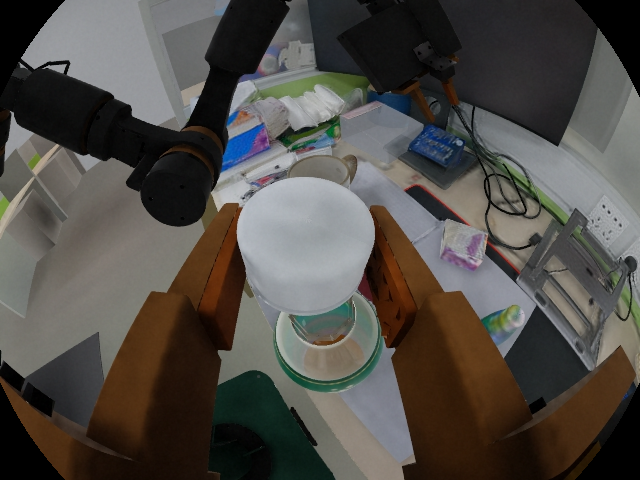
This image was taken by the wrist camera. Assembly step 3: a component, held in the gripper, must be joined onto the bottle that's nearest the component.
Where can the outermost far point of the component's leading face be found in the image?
(295, 216)

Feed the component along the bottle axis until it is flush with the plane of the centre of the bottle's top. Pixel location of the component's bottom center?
(316, 304)

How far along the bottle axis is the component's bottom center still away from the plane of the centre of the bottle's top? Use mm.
32 mm

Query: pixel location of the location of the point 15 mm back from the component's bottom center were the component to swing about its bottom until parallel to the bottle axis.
(295, 221)

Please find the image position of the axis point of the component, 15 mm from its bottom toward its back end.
(306, 221)

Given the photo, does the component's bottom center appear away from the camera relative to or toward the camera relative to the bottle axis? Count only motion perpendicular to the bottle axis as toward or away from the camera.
Away

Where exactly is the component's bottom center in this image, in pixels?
(304, 260)

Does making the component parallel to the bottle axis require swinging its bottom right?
Yes

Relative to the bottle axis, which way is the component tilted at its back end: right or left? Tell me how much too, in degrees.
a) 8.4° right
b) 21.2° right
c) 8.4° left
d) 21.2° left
a

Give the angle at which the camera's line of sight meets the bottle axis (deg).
21.5°

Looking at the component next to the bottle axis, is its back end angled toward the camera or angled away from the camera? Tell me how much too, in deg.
Toward, 2.0°

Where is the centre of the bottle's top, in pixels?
(320, 306)
